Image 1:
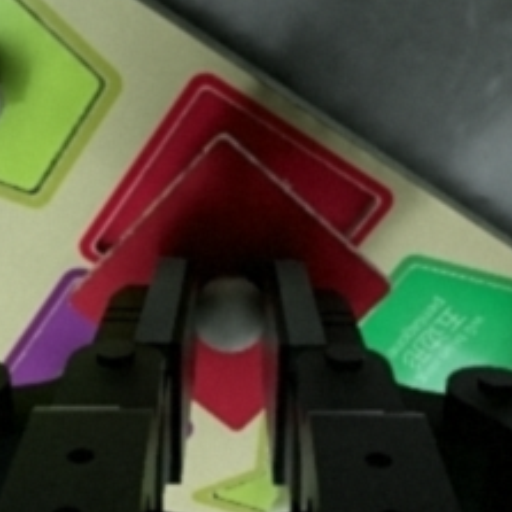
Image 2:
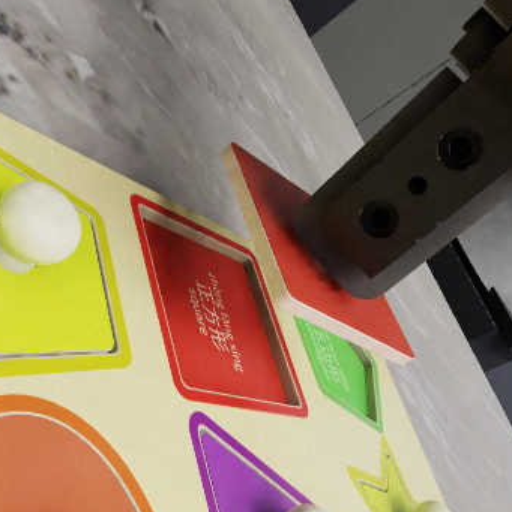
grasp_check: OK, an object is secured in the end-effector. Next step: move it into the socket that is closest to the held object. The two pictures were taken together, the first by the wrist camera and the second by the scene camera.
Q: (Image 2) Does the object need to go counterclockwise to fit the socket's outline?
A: Yes
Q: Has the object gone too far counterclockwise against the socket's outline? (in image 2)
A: No
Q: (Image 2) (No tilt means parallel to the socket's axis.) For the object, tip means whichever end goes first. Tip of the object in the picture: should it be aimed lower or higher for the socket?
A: higher
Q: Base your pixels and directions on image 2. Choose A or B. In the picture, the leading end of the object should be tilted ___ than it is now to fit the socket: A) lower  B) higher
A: B
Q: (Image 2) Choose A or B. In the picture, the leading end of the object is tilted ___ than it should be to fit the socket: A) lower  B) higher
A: A
